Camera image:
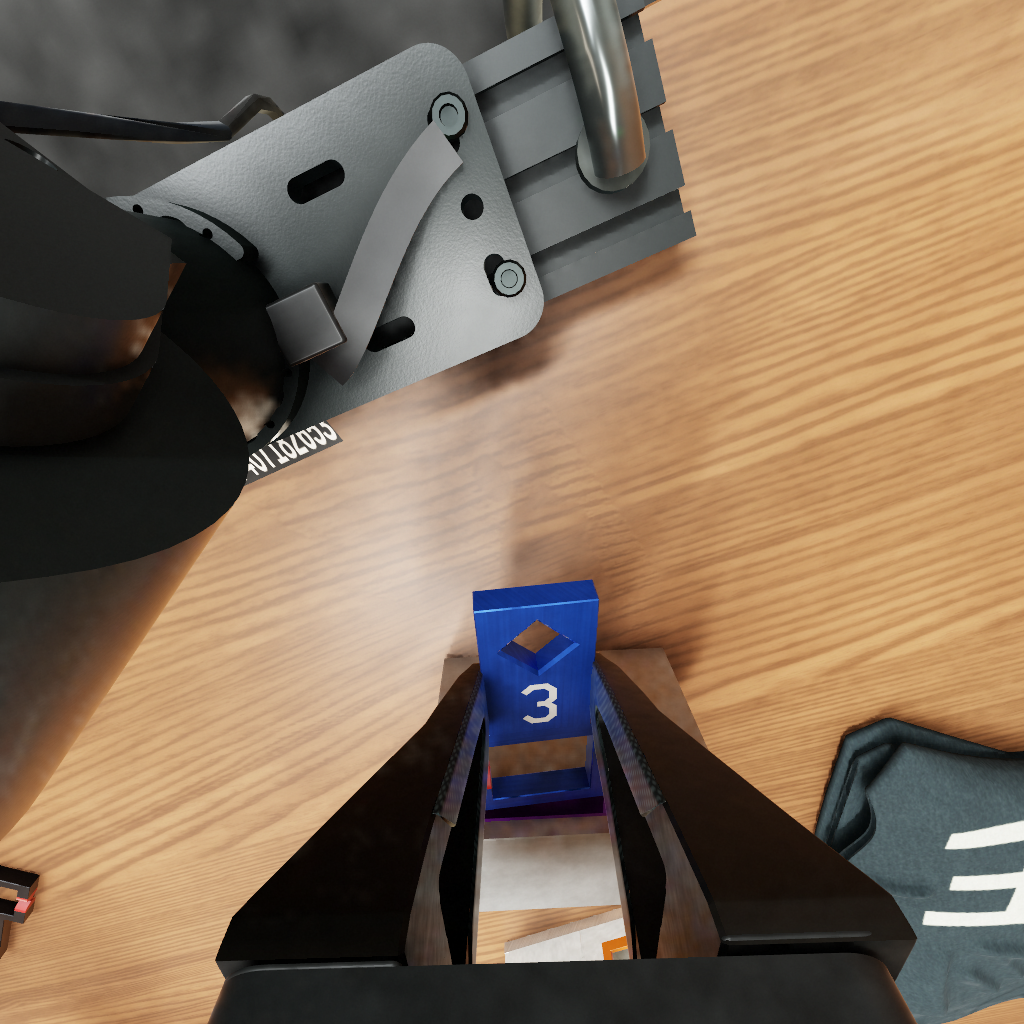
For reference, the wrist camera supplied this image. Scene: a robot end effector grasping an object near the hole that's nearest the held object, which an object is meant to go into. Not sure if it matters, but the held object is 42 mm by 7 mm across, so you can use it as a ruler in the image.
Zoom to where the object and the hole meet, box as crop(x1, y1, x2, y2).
crop(300, 460, 790, 950)
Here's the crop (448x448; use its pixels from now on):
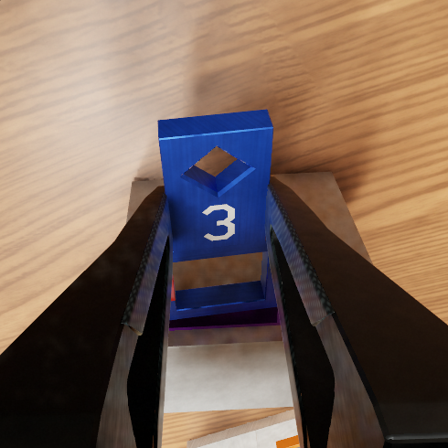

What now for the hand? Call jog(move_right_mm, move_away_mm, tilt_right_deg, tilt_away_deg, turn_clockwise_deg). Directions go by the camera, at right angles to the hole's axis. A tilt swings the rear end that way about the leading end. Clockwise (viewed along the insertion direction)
jog(-0.3, -0.5, 0, 10, 4)

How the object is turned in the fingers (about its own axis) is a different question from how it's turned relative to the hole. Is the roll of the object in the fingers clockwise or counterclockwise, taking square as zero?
counterclockwise

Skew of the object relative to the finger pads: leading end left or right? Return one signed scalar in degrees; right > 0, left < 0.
-0.1

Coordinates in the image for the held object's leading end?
(219, 303)

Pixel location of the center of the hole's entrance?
(219, 314)

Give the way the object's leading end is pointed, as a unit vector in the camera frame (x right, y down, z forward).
[0.05, 0.83, 0.56]

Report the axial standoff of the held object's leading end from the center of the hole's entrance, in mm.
4.9 mm

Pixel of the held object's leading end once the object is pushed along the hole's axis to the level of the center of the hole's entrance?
(220, 313)
